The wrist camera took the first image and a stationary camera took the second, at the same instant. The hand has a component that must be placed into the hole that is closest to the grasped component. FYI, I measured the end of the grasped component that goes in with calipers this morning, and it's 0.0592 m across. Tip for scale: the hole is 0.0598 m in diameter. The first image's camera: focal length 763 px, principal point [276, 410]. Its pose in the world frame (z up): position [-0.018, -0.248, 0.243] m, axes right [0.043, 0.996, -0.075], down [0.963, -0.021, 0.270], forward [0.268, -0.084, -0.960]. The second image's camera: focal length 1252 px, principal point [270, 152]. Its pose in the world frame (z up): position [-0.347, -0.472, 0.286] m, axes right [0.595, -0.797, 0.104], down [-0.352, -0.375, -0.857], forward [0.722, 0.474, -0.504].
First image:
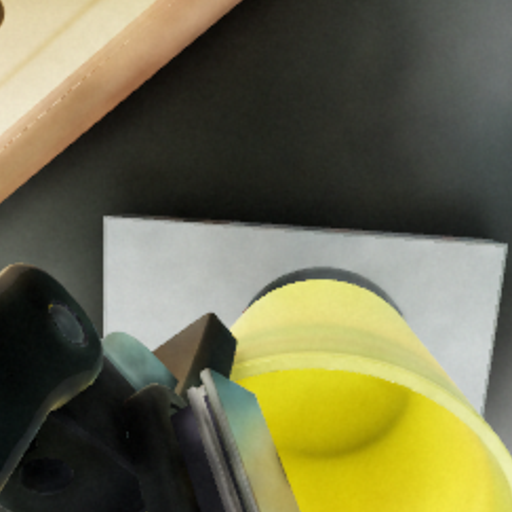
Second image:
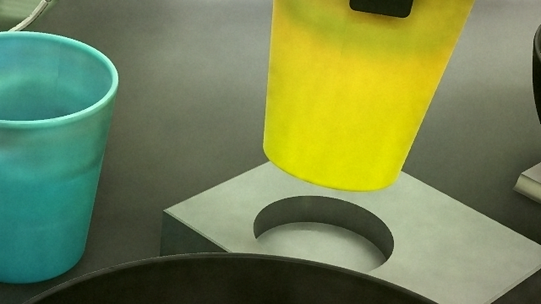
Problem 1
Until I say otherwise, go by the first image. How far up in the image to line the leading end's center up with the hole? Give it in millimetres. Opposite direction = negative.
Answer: -3.1
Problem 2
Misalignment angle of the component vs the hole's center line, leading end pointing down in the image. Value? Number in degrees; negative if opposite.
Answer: -10
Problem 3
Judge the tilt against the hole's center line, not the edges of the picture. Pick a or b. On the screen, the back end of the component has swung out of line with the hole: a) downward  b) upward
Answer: a
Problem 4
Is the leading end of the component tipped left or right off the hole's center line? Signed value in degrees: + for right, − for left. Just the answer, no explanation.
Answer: -1
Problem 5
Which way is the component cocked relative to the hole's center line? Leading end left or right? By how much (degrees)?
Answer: left, 1 deg
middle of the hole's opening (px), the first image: [321, 357]
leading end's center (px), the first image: [320, 372]
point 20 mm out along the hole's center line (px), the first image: [320, 370]
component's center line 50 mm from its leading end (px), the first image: [318, 457]
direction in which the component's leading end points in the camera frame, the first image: [0.06, -0.43, 0.90]
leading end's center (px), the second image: [329, 163]
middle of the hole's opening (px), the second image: [323, 234]
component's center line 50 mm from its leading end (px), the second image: [357, 46]
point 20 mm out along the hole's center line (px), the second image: [329, 193]
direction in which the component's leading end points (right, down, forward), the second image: [-0.20, 0.91, 0.37]
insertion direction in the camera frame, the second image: [-0.10, 0.86, 0.50]
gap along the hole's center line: 35.9 mm
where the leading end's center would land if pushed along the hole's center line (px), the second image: [318, 236]
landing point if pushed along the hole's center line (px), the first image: [322, 348]
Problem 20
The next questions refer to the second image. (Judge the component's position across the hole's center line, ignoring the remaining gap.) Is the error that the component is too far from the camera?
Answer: No
